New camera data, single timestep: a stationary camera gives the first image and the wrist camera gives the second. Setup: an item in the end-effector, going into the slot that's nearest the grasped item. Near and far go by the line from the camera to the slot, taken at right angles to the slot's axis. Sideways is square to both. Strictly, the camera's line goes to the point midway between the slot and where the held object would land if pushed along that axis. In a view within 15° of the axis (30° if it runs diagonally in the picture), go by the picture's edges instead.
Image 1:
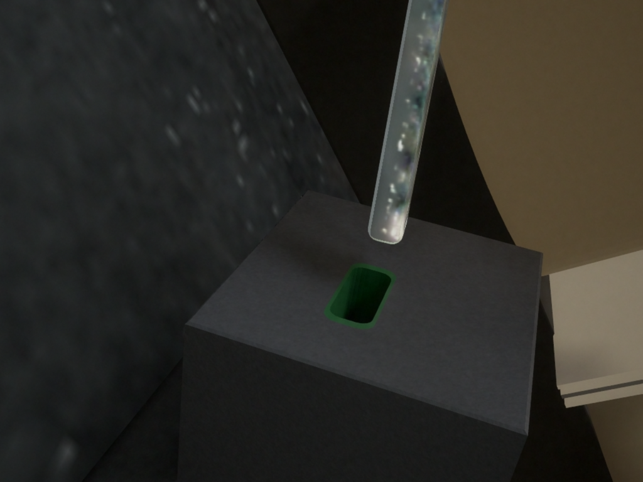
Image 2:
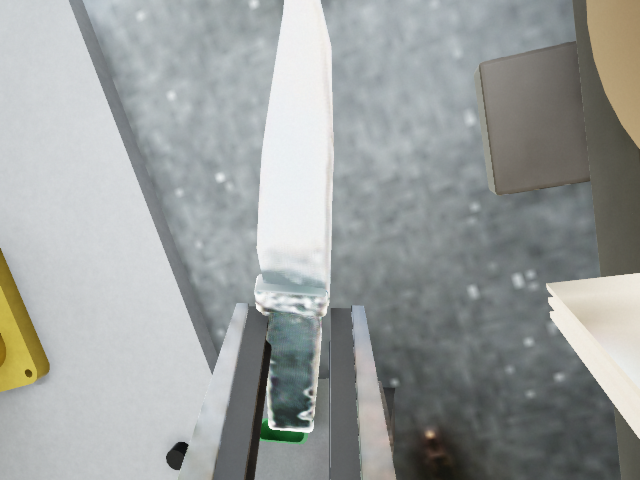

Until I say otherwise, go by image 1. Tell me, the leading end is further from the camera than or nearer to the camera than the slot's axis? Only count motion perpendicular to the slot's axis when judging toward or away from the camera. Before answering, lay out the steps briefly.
Image 1: leading end at (386, 235), slot at (362, 293)
Image 2: leading end at (291, 424), slot at (282, 431)
Let g be the gap along the axis, d the offset away from image 1's camera, and s the offset to the right in image 1
s ≈ 2.9 mm
In image 1 it looks 14.7 mm out along the axis: 0.84 g + 0.54 d - 0.01 s = 14.7
In image 2 it looks 5.2 mm across the axis (right is positive): 0.83 d - 0.56 s = 5.2
Solving: g = 12.2 mm, d = 8.2 mm
Answer: further
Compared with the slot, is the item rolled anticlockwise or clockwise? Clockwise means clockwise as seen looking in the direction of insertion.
anticlockwise
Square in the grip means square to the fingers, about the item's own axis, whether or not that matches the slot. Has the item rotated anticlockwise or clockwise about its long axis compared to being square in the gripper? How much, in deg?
clockwise, 3°
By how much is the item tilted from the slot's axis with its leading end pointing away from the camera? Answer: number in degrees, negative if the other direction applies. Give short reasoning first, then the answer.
If it were straight, the item would be seen about 63° from end-on
It's seen about 77° from end-on
Its tail end leans 77 - 63 = 14° further from the camera, so its leading end points nearer to the camera
Answer: -14
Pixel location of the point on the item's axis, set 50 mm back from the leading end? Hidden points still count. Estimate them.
(427, 17)
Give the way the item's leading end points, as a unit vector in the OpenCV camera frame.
[-0.16, 0.96, 0.25]
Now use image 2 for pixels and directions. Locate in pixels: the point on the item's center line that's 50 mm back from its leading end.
(291, 368)
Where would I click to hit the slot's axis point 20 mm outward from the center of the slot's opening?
(271, 413)
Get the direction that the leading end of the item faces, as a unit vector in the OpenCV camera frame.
[-0.04, 0.73, 0.68]
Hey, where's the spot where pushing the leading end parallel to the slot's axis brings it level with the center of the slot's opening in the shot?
(297, 435)
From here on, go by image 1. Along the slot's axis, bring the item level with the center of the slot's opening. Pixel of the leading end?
(377, 278)
